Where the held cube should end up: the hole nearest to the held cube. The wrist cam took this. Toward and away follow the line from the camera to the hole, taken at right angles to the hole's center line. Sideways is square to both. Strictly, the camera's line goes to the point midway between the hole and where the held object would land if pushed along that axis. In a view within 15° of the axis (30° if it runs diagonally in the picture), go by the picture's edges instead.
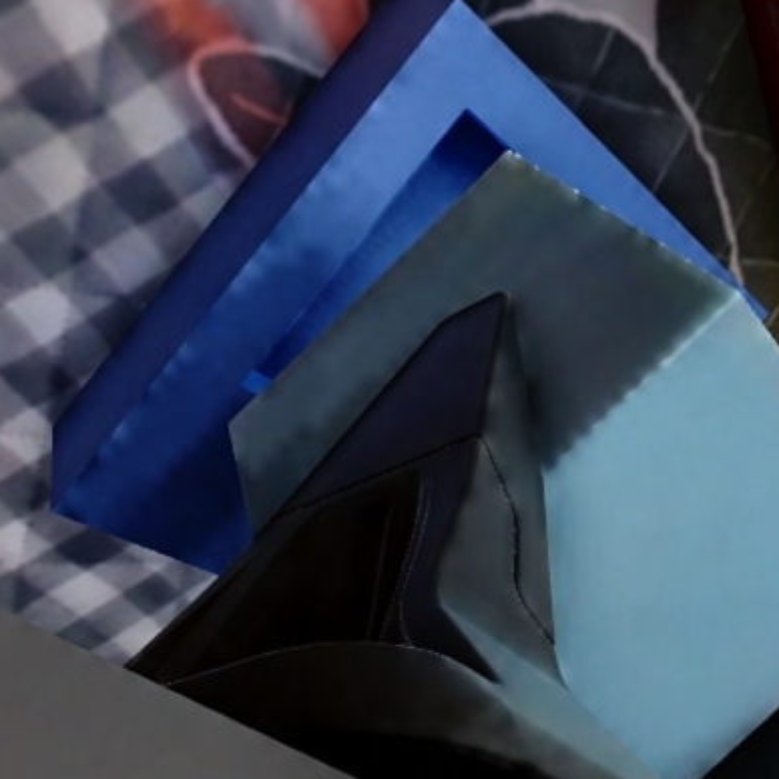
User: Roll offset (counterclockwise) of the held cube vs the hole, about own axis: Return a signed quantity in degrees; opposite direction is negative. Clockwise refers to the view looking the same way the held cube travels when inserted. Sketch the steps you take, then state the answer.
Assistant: Across its leading end, its midline runs from (356, 516) to (609, 272)
Matched to the hole, that would run from (372, 526) to (596, 258)
So it's rolled about 7° clockwise
Answer: -7

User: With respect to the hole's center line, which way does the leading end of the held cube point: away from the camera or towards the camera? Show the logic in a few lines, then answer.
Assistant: Leading end at (481, 396)
50 mm back along its center line: (621, 580)
If it were straight, that would be at (628, 597)
The difference has a component of 16.7 px towards the camera
At about 4.92 px/mm, that's 16.7 / 4.92 = 3.4 mm
Its tail end leans asin(3.4 / 50) = 4° that way, so its leading end points away from the camera
Answer: Away

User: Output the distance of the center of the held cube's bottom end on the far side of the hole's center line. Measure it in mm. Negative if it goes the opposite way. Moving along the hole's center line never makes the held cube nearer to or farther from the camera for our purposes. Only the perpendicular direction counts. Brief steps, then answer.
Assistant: Leading end at (481, 396), hole at (470, 335)
Gap along the axis ≈ 24.9 mm
Pushed straight in, it lands at (433, 330)
Its miss has a component of 26.2 px towards the camera
Scale that way ≈ 4.22 px/mm
Offset = 26.2 / 4.22 = 6.2 mm
Answer: -6.2

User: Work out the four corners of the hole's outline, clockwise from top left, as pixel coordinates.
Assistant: (466, 106), (668, 292), (473, 511), (239, 385)

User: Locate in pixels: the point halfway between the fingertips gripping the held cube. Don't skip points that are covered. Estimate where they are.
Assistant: (587, 425)

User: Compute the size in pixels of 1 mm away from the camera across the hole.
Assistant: 4.1

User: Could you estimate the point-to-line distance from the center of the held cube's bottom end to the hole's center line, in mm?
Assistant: 8.0 mm

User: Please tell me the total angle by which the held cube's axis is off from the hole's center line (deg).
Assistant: 4°
